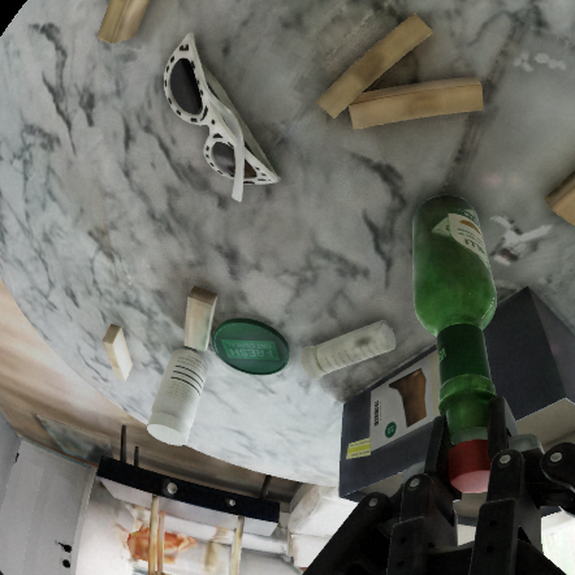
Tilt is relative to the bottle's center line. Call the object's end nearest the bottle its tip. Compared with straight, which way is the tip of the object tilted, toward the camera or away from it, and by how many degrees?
Away from the camera, 5°
